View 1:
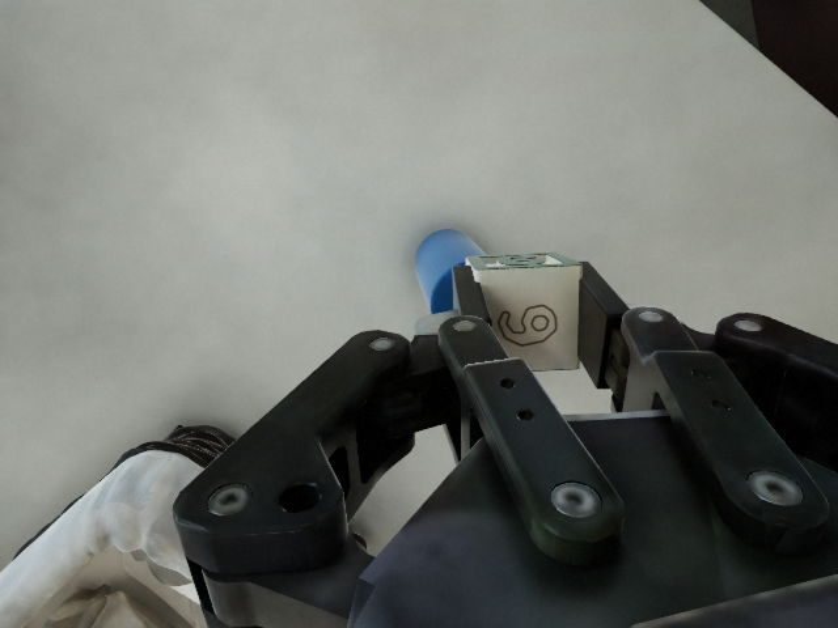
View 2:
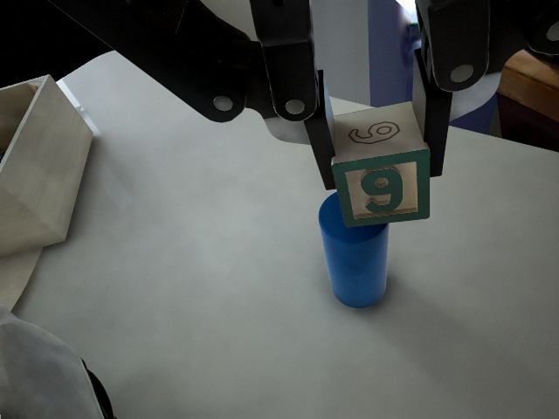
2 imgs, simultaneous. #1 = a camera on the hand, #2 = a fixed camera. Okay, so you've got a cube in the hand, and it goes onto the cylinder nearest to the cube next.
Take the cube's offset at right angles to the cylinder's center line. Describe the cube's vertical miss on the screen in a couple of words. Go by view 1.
Too far up
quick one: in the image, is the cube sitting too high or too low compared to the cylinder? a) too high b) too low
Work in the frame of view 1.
a
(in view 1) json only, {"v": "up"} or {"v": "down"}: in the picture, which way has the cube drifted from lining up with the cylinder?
{"v": "up"}
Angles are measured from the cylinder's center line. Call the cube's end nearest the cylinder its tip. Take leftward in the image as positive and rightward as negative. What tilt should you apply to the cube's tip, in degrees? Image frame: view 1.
5°
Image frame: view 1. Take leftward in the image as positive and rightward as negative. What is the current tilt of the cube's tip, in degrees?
-5°
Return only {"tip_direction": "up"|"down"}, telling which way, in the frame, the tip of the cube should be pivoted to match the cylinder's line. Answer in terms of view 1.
{"tip_direction": "up"}
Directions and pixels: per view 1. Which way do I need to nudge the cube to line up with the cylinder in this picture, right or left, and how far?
Left, 12 mm
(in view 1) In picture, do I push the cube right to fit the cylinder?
No
